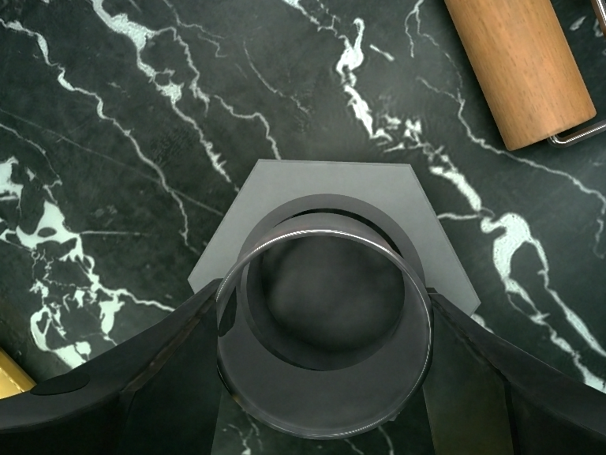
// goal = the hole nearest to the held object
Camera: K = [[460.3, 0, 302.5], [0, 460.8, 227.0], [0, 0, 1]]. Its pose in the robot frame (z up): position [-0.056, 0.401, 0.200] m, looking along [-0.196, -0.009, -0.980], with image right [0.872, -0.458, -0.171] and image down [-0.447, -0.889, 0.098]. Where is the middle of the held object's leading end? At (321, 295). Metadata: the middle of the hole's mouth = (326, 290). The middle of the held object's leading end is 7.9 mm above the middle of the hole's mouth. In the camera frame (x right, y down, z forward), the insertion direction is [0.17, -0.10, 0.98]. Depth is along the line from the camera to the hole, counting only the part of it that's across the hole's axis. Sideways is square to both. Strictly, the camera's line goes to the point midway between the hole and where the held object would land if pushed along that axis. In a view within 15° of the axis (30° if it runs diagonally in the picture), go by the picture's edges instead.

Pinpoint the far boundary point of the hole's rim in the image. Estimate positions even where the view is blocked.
(289, 359)

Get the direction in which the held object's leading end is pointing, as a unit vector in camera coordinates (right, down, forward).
[0.05, -0.19, 0.98]

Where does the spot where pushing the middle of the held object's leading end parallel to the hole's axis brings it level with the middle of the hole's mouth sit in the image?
(324, 289)

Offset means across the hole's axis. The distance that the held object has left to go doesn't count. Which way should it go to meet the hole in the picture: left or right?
Right

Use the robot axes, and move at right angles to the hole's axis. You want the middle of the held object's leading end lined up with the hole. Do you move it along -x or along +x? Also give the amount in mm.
+x, 0.3 mm

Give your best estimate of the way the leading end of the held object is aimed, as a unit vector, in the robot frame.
[-0.07, 0.14, -0.99]

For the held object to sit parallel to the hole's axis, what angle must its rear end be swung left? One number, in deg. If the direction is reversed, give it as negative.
+9

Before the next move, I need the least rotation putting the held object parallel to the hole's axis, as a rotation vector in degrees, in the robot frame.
[-8, -4, 0]

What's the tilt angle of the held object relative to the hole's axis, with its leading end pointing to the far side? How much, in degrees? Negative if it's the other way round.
-2
